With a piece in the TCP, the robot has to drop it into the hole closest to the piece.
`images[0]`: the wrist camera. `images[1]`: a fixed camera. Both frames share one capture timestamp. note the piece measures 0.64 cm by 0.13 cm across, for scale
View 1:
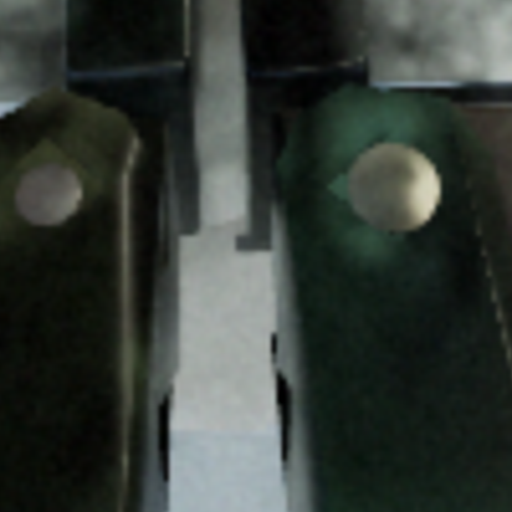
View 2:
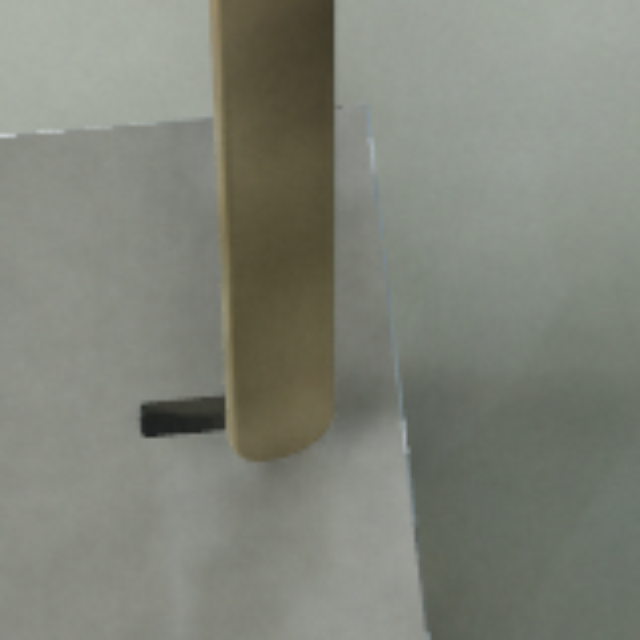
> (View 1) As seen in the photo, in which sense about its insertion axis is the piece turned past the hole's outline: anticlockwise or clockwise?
anticlockwise

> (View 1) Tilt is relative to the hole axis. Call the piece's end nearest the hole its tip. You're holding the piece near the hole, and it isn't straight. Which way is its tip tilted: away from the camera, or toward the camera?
away

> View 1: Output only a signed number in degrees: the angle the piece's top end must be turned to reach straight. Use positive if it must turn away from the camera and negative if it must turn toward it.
11

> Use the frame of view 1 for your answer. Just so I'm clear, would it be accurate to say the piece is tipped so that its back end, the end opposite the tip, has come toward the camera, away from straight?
Yes

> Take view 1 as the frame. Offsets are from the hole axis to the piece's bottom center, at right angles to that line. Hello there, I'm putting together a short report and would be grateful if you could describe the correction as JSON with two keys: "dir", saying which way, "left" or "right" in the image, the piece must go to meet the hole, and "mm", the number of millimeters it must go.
{"dir": "right", "mm": 4.6}

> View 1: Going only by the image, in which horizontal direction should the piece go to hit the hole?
Rightward

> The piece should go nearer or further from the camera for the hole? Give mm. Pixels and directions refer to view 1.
Nearer, 2.7 mm.
